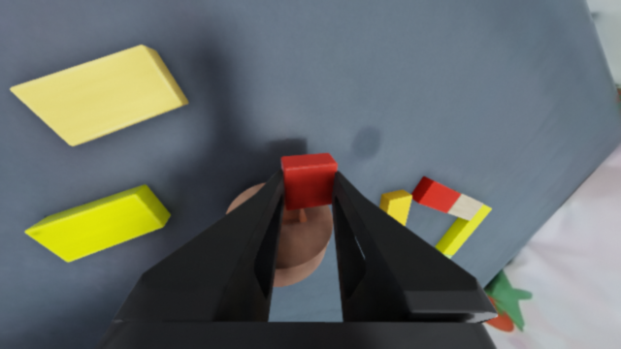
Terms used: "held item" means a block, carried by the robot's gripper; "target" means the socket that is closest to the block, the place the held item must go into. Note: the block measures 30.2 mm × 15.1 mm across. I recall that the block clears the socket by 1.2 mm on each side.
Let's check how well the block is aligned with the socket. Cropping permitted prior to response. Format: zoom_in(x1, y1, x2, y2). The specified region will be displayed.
zoom_in(220, 90, 410, 280)
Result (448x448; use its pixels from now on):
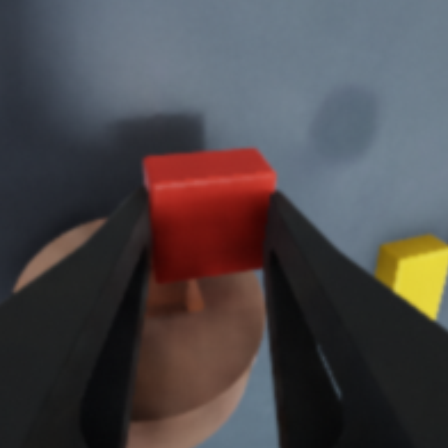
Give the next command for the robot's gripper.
Swing the block's back end 6 deg right and 6 deg toward the camera, pivoting on its leading end. Roll it 2 deg counterclockwise, as seen from its back end. Move the block 16.4 mm left and 2.1 mm toward the camera. Then slide it straight in.
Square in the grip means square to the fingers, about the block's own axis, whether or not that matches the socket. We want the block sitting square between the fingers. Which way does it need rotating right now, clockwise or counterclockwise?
It needs rotating clockwise, by 14°.
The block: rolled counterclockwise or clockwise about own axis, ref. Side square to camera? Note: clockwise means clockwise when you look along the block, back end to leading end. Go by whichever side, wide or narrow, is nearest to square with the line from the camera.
Counterclockwise
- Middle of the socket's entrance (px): [143, 293]
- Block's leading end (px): [205, 260]
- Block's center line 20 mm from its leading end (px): [207, 199]
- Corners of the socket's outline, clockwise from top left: [83, 277], [190, 264], [205, 309], [87, 327]
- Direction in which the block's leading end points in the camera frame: [-0.03, 0.85, 0.53]
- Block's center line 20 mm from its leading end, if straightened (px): [215, 204]
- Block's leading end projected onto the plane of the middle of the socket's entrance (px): [199, 293]
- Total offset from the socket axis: 16.5 mm
